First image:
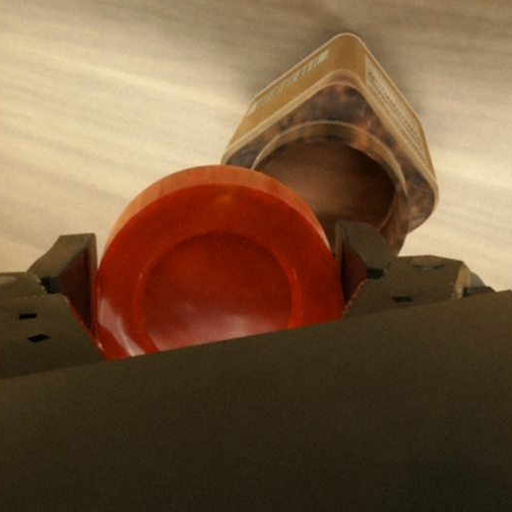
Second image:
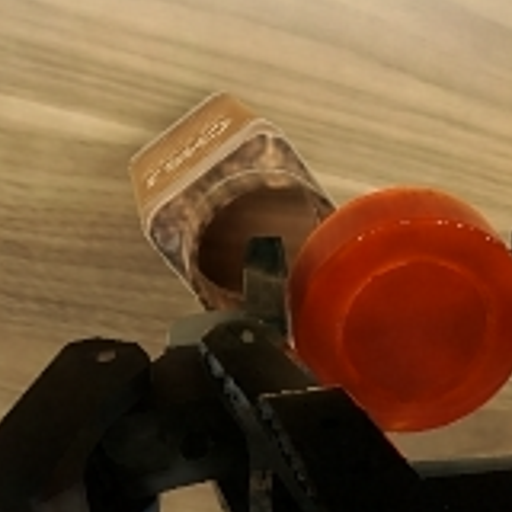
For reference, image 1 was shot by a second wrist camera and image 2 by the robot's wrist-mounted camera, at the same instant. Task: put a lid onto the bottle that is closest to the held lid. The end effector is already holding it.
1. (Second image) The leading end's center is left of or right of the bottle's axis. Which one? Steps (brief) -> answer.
Leading end at (401, 295), bottle at (271, 261)
Gap along the axis ≈ 32.8 mm
Pushed straight on, it lands at (352, 249)
Its miss has a component of 80.3 px right
Scale that way ≈ 4.29 px/mm
Offset = 80.3 / 4.29 = 18.7 mm
Answer: right
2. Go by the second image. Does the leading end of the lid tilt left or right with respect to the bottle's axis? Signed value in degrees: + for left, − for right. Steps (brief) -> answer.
Leading end at (401, 295)
10 mm back along its center line: (410, 318)
If it were straight, that would be at (419, 313)
The difference has a component of 8.5 px left
At about 5.11 px/mm, that's 8.5 / 5.11 = 1.7 mm
Its tail end leans asin(1.7 / 10) = 10° that way, so its leading end points right
Answer: -10
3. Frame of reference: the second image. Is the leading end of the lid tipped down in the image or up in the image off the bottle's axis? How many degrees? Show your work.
Leading end at (401, 295)
10 mm back along its center line: (410, 318)
If it were straight, that would be at (419, 313)
The difference has a component of 4.7 px down in the image
At about 5.11 px/mm, that's 4.7 / 5.11 = 0.9 mm
Its tail end leans asin(0.9 / 10) = 5° that way, so its leading end points up in the image
Answer: up, 5°
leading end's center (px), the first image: (216, 278)
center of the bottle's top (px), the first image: (323, 216)
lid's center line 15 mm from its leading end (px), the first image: (217, 305)
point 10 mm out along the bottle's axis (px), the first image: (321, 231)
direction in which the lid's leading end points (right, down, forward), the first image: [0.00, -0.15, 0.99]
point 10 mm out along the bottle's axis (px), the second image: (281, 275)
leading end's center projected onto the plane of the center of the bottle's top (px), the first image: (239, 221)
